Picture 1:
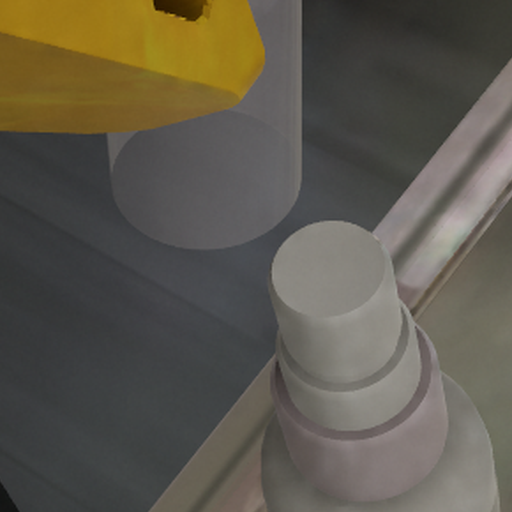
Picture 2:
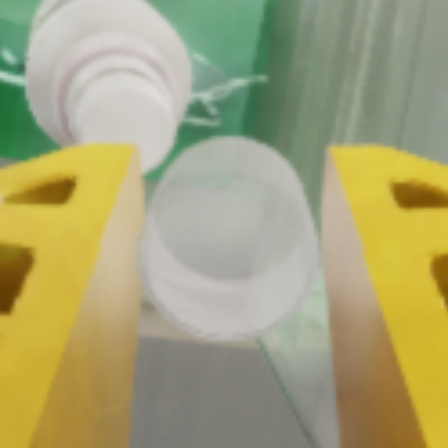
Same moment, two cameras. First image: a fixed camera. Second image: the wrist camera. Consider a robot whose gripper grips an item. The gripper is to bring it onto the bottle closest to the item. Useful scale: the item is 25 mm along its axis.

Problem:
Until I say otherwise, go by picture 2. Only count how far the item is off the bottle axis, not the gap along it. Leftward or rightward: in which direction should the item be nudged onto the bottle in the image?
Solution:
Leftward
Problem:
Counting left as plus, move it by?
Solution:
9.6 mm
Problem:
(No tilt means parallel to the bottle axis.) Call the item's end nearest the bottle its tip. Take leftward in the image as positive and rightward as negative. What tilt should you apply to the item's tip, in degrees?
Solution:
9°
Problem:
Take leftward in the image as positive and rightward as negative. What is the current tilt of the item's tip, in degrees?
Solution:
-9°
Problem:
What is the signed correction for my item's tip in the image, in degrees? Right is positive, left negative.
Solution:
-9°
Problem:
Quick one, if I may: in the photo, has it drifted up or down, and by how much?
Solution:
Down, 3.9 mm
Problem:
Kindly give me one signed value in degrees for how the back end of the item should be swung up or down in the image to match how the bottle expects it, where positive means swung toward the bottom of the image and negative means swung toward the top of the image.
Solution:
+5°
